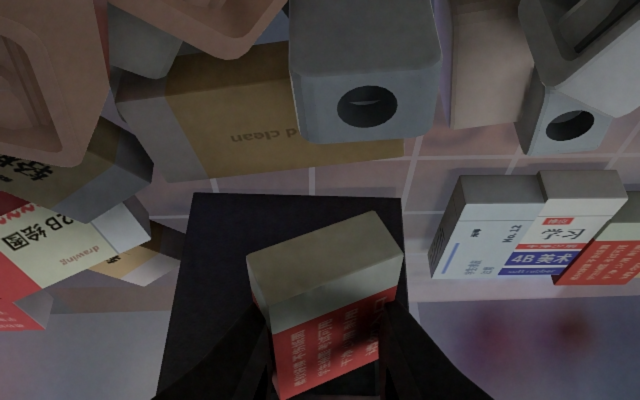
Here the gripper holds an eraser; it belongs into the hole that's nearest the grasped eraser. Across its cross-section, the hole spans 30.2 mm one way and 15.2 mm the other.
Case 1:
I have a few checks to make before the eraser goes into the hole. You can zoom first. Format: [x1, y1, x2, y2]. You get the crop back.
[210, 160, 450, 400]
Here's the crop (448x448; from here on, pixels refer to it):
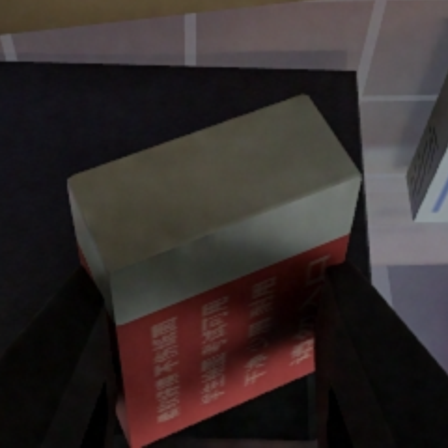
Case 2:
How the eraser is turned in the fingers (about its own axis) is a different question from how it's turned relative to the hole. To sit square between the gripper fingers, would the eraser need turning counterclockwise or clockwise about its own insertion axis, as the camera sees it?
Clockwise
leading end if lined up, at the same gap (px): [204, 370]
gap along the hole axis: 4.1 mm
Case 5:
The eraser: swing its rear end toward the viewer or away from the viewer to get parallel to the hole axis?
toward
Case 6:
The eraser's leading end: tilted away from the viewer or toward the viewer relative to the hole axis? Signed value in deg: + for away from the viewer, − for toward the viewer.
-7
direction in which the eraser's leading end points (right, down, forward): [0.00, 0.65, 0.76]
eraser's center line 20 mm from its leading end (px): [212, 294]
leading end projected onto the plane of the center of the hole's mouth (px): [210, 378]
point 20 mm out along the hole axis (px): [206, 328]
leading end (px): [210, 369]
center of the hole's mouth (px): [204, 379]
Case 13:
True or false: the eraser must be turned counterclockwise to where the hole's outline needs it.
False
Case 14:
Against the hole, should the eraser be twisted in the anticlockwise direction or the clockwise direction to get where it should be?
clockwise
